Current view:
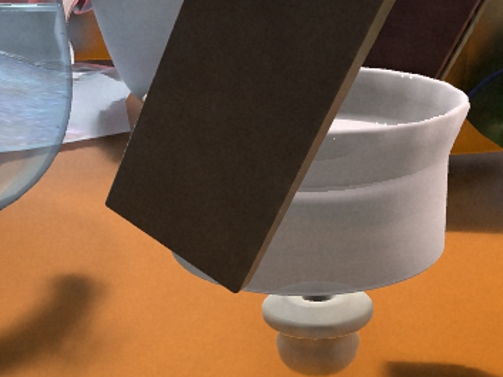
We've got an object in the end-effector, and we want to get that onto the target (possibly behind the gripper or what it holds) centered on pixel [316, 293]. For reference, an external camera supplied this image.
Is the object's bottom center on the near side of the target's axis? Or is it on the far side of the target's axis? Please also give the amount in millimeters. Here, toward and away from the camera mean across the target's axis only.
far side, 2 mm

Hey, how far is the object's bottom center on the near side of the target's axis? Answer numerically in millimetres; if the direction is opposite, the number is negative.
-2

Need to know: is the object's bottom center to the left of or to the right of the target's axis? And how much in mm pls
left, 1 mm

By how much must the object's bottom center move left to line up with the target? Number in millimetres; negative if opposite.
-1

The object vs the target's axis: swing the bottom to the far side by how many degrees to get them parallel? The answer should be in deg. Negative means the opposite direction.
-1.1

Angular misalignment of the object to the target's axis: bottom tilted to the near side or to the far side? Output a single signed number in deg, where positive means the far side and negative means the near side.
1.1

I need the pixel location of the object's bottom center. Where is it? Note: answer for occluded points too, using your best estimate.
(309, 240)

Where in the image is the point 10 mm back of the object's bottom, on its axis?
(309, 179)

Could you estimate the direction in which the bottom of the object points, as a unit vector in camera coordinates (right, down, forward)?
[-0.02, 0.95, 0.30]

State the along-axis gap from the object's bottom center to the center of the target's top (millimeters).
8 mm

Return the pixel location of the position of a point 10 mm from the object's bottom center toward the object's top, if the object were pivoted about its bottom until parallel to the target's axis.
(308, 178)

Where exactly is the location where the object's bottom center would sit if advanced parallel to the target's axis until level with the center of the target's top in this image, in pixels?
(309, 288)
